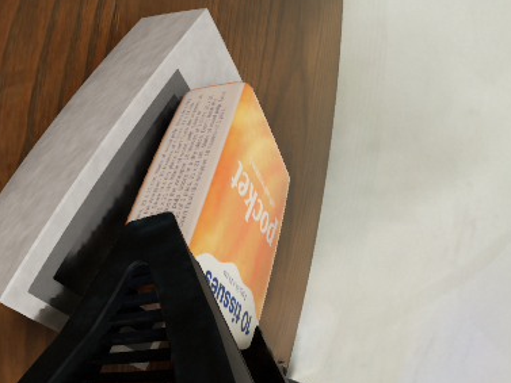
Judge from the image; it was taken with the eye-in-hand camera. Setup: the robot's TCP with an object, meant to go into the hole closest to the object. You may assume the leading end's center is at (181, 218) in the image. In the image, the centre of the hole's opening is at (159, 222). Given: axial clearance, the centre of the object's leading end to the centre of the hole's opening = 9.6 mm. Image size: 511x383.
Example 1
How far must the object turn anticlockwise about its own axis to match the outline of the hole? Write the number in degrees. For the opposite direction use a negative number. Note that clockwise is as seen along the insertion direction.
0
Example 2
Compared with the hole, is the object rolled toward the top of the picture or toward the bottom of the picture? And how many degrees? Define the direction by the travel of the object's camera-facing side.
0 degrees
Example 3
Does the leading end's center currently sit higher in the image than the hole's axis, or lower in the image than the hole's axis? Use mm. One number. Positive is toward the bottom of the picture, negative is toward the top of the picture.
-3.7
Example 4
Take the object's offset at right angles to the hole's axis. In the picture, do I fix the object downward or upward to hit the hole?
Fix it downward in the picture.
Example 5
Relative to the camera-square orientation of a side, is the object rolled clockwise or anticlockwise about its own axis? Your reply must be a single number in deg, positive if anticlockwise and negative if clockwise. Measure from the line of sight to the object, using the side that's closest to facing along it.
-31
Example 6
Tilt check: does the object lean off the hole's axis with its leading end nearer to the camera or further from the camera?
nearer
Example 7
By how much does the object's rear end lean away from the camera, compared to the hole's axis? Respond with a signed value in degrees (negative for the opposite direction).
4
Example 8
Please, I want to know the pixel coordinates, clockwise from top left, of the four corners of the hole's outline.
(174, 92), (230, 184), (147, 336), (51, 279)
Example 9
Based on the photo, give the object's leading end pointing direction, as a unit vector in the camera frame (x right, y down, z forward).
[-0.86, -0.01, 0.51]
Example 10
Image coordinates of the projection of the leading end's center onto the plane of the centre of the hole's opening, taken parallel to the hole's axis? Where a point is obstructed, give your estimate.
(160, 212)
